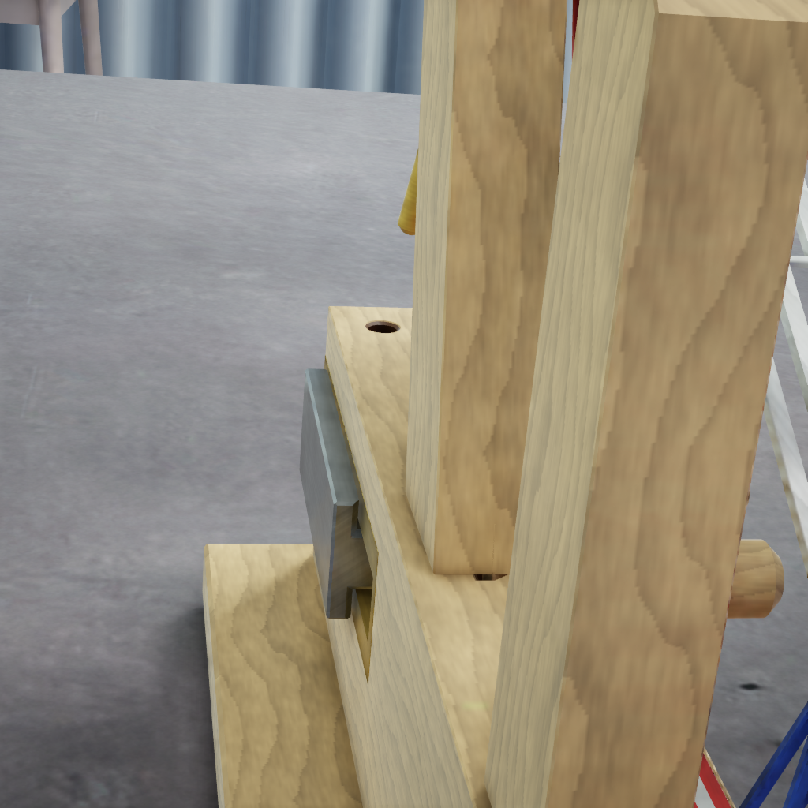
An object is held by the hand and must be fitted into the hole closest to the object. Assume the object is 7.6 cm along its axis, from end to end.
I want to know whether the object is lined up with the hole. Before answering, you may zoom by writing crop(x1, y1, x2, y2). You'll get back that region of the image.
crop(310, 220, 470, 380)
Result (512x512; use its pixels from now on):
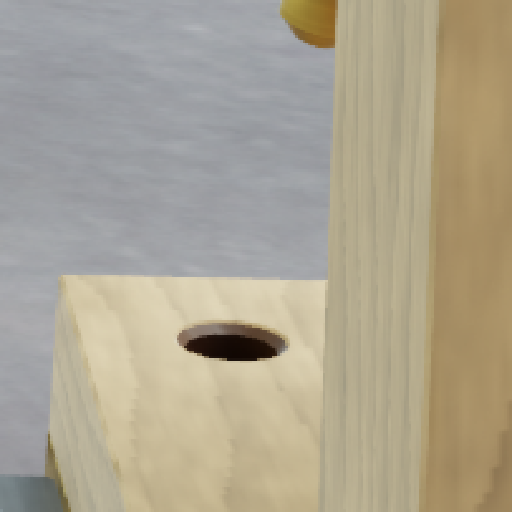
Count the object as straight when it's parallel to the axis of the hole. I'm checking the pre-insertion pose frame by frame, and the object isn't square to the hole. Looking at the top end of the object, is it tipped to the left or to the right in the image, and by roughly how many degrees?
To the right, about 10°
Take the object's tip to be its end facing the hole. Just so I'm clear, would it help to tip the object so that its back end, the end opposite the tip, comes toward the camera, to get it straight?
No
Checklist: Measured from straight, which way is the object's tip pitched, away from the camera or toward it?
The tip is pitched 5° away from the camera.
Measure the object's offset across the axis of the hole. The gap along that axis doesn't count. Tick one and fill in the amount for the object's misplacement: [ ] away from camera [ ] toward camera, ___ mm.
Away from camera, 2 mm
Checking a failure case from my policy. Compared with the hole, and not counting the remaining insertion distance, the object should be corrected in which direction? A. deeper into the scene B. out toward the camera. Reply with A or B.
B
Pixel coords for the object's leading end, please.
(316, 38)
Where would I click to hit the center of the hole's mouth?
(232, 340)
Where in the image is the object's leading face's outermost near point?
(314, 54)
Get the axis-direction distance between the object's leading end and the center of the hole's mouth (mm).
22 mm
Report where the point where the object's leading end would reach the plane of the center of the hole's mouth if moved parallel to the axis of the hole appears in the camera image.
(292, 333)
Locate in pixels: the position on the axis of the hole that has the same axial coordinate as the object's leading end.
(254, 43)
